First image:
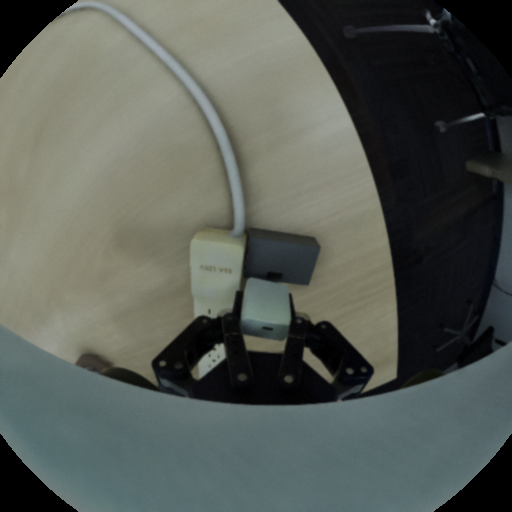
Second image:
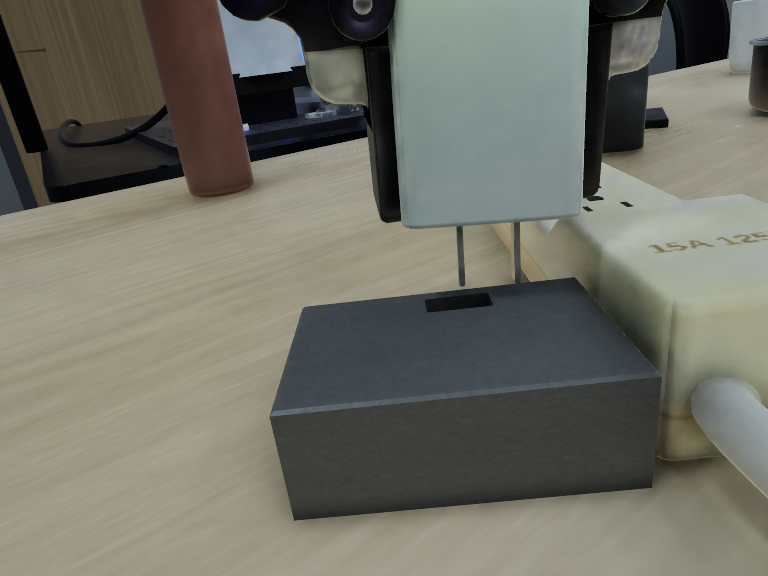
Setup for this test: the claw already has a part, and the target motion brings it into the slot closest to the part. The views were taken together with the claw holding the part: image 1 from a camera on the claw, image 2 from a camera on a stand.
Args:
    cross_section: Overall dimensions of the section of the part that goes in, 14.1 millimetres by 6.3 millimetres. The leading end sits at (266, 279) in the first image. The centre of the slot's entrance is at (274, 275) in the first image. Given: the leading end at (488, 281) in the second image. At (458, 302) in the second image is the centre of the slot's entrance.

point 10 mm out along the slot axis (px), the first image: (275, 281)
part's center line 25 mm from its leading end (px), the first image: (266, 296)
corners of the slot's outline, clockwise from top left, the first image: (267, 271), (282, 273), (281, 279), (266, 277)
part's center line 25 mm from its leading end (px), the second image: (484, 174)
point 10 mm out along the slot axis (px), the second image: (455, 262)
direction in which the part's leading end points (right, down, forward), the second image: [0.10, 0.95, 0.30]
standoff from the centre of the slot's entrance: 3.0 mm
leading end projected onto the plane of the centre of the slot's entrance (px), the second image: (489, 293)
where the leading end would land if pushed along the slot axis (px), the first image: (266, 277)
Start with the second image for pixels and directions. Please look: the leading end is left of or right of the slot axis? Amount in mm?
7.4 mm right
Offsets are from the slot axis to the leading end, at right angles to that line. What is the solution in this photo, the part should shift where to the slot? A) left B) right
A
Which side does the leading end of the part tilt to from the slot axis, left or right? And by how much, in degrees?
0°
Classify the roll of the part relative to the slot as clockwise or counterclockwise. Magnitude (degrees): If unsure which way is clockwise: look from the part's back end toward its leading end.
6° clockwise
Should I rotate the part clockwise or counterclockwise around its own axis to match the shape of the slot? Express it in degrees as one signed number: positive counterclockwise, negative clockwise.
6
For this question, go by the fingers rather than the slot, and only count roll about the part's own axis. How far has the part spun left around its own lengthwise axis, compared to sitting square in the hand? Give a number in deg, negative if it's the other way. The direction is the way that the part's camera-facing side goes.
12
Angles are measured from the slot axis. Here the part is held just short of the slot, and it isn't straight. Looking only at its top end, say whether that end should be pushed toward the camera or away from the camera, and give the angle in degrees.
Toward the camera, 5°
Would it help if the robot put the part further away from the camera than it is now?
No
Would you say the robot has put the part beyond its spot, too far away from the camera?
Yes
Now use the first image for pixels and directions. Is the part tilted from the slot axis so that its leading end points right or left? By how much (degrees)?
2° right
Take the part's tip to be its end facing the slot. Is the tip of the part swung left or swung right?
It's swung right.
